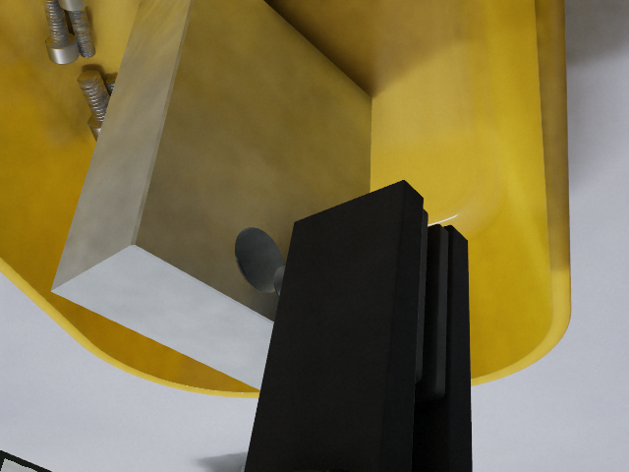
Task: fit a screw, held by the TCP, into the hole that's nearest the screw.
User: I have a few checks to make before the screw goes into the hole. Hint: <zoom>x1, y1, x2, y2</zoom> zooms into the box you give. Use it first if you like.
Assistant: <zoom>140, 160, 390, 410</zoom>
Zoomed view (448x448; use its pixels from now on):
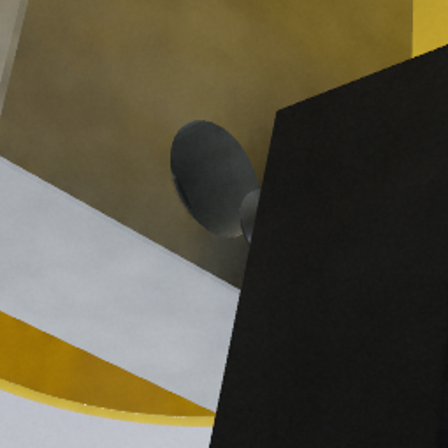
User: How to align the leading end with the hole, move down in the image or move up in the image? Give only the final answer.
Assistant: up
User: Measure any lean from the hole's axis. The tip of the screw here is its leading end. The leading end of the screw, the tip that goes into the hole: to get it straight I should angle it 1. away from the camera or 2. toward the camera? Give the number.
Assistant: 1
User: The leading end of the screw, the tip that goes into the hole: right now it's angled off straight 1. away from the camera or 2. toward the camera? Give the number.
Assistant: 2
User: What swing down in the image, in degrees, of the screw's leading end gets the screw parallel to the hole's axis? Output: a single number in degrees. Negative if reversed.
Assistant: 0
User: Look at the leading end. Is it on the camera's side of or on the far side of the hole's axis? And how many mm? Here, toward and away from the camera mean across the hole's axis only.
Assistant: far side, 1.3 mm
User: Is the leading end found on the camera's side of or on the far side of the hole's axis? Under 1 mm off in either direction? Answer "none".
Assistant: far side
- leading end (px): (262, 229)
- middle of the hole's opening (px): (216, 178)
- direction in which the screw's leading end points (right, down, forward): [-0.77, 0.37, 0.51]
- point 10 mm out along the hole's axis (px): (273, 150)
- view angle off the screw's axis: 55°
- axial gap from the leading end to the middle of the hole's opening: 2.4 mm
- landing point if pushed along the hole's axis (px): (248, 234)
